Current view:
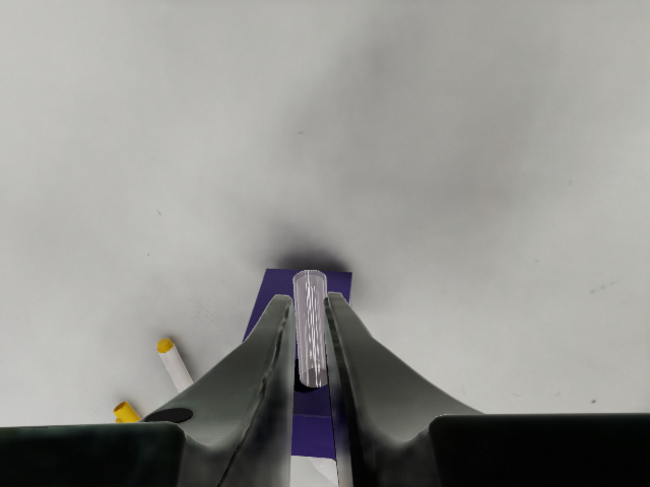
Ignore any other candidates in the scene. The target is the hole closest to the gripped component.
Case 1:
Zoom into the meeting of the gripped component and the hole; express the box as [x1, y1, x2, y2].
[230, 280, 410, 460]
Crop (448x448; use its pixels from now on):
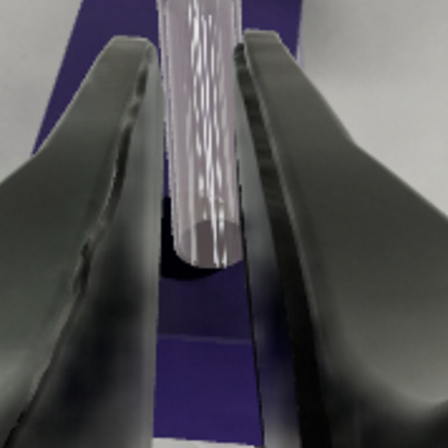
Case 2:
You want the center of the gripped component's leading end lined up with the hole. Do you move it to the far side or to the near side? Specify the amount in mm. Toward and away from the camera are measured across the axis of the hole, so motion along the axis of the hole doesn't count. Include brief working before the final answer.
Leading end at (213, 241), hole at (186, 234)
Gap along the axis ≈ 1.9 mm
Pushed straight in, it lands at (214, 251)
Its miss has a component of 18.7 px to the near side
Scale that way ≈ 6.18 px/mm
Offset = 18.7 / 6.18 = 3.0 mm
Answer: 3.0 mm to the far side
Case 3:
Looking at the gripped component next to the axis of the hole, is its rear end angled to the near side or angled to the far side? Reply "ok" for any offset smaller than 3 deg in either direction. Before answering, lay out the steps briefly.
If it were straight, the gripped component would be seen about 42° from end-on
It's seen about 50° from end-on
Its rear end leans 50 - 42 = 8° to the far side, so its leading end points to the near side
Answer: Far side
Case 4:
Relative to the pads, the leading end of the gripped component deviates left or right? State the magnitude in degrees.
1 deg right
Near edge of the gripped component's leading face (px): (215, 268)
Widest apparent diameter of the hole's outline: 114 px
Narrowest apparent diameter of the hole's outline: 87 px
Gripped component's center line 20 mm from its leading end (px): (205, 104)
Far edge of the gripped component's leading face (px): (211, 215)
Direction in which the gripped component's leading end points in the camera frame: [0.04, 0.90, 0.43]
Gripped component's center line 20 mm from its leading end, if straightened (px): (208, 120)
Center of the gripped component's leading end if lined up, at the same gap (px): (185, 224)
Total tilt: 8 deg
